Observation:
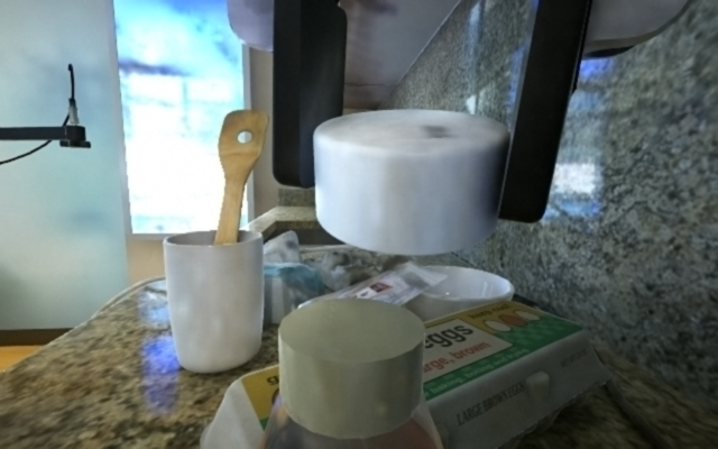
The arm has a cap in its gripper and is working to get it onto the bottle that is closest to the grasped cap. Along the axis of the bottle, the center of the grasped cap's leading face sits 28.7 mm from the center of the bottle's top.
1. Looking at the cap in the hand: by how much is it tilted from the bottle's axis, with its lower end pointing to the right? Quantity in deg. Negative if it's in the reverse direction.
1
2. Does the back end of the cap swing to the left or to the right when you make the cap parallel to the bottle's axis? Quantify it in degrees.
1 degree right
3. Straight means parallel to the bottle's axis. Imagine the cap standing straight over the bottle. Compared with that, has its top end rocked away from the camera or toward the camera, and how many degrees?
Toward the camera, 20 degrees.
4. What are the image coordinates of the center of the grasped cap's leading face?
(405, 207)
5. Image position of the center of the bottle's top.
(351, 323)
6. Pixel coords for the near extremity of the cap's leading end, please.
(412, 257)
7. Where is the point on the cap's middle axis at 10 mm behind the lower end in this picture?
(406, 166)
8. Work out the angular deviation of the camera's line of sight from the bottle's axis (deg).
66
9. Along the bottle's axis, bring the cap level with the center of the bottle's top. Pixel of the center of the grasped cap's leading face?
(401, 324)
